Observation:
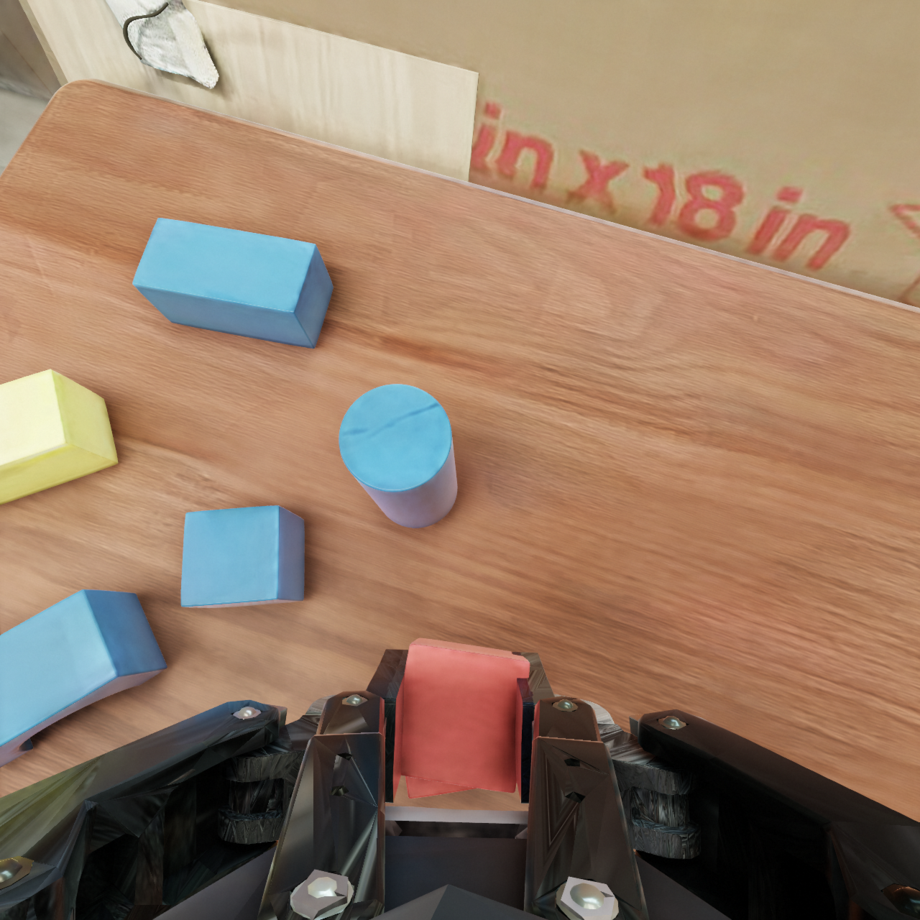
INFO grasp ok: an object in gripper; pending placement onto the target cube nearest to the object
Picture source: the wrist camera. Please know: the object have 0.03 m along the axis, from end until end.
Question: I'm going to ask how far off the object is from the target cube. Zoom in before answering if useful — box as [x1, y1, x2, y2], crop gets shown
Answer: [240, 480, 620, 860]
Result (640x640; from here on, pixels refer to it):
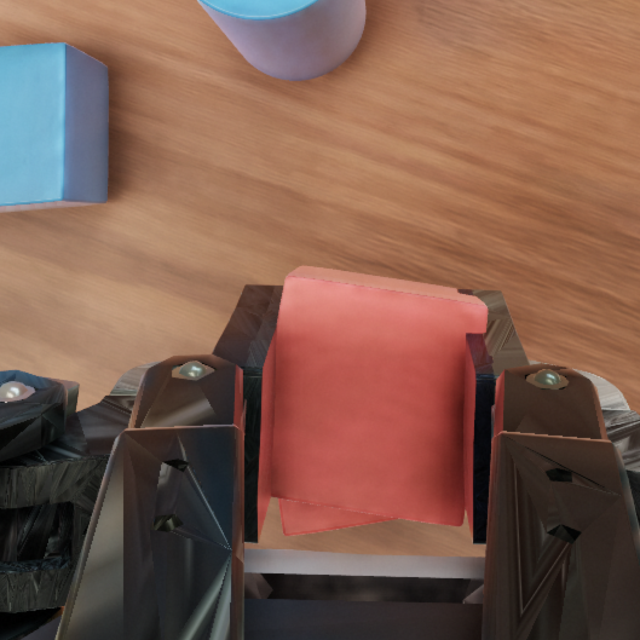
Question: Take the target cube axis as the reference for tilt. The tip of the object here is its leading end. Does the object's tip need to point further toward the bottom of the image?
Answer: Yes
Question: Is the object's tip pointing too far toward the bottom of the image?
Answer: No
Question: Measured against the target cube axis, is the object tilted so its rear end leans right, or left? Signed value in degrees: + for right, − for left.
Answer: +1
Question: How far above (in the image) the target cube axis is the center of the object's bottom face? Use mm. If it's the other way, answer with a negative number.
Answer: +9.5
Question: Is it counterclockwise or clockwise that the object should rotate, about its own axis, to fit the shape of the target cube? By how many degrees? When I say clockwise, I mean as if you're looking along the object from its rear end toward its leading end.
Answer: counterclockwise, 18°
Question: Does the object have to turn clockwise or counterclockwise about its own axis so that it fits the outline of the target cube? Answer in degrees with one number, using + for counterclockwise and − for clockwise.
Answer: +18
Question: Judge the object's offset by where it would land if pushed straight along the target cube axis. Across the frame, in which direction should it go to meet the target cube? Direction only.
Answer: left
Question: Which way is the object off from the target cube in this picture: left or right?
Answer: right
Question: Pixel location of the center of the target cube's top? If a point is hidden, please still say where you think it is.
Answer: (356, 426)
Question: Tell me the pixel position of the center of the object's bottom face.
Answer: (372, 365)
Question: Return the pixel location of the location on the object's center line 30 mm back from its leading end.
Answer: (371, 401)
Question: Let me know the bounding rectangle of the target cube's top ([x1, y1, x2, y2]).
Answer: [258, 317, 459, 541]
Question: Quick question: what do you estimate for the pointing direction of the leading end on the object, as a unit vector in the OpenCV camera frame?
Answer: [0.01, 0.24, 0.97]
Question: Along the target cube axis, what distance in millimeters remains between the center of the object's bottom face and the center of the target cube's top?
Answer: Can't tell exactly from nearly end-on: about 0 to 16 mm. A look from the side would settle it.
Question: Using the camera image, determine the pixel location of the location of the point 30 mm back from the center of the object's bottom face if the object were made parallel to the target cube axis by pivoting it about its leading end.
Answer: (369, 395)
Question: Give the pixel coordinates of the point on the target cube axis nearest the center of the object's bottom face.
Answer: (356, 427)
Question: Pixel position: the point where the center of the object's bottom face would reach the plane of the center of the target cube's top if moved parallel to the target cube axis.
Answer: (372, 364)
